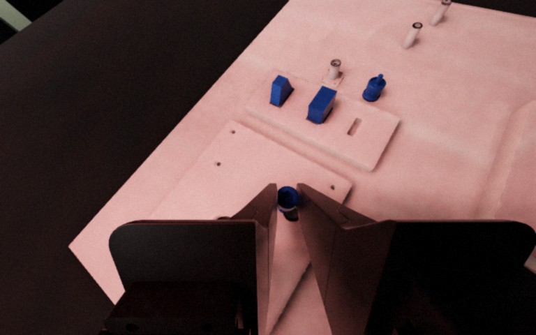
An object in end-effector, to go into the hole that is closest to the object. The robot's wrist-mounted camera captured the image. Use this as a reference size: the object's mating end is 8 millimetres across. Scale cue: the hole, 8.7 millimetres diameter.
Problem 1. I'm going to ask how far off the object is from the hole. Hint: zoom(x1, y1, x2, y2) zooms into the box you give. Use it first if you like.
zoom(240, 140, 340, 240)
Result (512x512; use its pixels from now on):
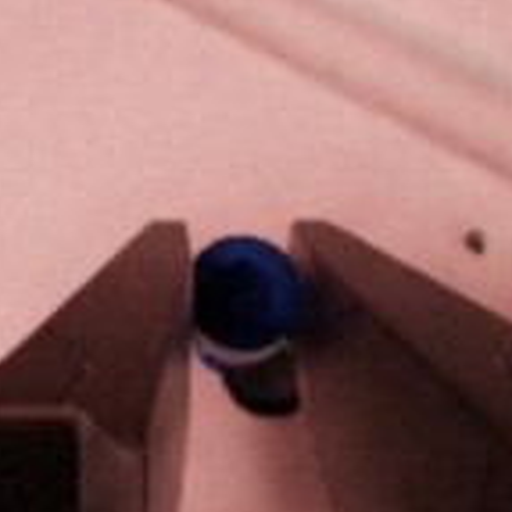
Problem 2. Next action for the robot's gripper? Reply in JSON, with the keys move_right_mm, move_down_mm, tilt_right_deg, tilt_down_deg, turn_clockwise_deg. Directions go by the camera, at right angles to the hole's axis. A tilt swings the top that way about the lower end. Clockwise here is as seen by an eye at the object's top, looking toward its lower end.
{"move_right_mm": 5.8, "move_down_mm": 3.0, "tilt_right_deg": -8, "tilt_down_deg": 1, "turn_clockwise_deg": 0}
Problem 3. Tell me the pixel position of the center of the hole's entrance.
[268, 366]
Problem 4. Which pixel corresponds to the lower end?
[223, 341]
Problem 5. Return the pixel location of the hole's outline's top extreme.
[267, 333]
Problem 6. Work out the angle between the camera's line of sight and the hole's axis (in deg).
9°
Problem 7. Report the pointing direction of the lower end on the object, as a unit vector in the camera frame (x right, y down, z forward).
[0.00, 0.38, 0.92]
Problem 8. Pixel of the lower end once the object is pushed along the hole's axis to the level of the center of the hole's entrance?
[224, 345]
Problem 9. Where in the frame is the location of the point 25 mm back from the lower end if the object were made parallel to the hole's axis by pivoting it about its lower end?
[208, 301]
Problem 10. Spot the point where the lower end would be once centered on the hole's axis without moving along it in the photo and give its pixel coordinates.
[268, 363]
